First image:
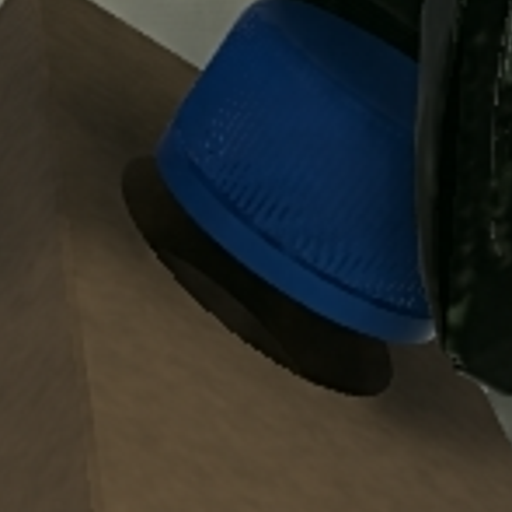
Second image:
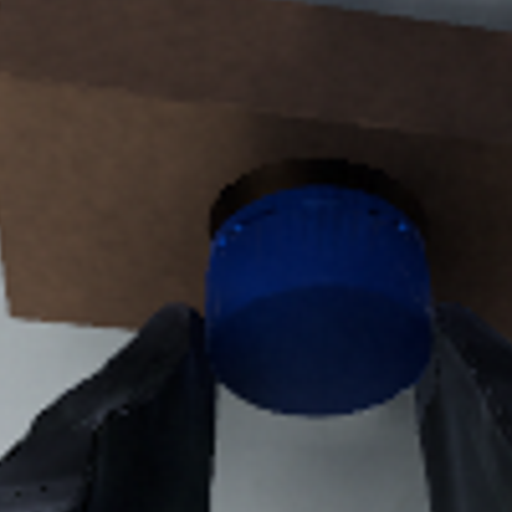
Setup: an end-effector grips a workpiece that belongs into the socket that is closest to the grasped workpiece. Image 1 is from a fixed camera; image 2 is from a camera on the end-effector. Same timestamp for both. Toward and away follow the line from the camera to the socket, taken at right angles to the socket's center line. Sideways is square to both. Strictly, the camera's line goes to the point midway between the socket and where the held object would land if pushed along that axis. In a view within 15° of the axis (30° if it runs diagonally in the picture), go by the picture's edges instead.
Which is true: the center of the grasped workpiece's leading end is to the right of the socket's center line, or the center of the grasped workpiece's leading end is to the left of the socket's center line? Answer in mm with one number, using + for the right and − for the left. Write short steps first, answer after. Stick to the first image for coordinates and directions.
Leading end at (298, 232), socket at (258, 269)
Gap along the axis ≈ 4.9 mm
Pushed straight in, it lands at (263, 272)
Its miss has a component of 5.5 px to the right
Scale that way ≈ 11.34 px/mm
Offset = 5.5 / 11.34 = 0.5 mm
=> 0.5

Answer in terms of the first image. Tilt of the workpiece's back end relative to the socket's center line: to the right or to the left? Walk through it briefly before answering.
Leading end at (298, 232)
10 mm back along its center line: (363, 140)
If it were straight, that would be at (372, 146)
The difference has a component of 11.1 px to the left
At about 11.88 px/mm, that's 11.1 / 11.88 = 0.9 mm
Its back end leans asin(0.9 / 10) = 5° that way, so its leading end points to the right
=> left
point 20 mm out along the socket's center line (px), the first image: (406, 97)
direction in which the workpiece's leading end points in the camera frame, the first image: [-0.49, 0.78, 0.38]
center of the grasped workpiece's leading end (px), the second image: (317, 264)
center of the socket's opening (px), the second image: (318, 233)
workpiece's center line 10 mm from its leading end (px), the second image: (319, 322)
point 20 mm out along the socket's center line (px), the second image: (315, 357)
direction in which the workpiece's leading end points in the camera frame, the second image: [-0.05, -0.74, 0.67]
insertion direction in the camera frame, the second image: [0.00, -0.79, 0.61]
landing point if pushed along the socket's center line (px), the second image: (318, 236)

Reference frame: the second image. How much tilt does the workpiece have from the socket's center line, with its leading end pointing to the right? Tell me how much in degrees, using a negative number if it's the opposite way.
-3

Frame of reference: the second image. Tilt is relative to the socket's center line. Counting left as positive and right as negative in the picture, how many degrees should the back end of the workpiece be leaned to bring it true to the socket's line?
3°
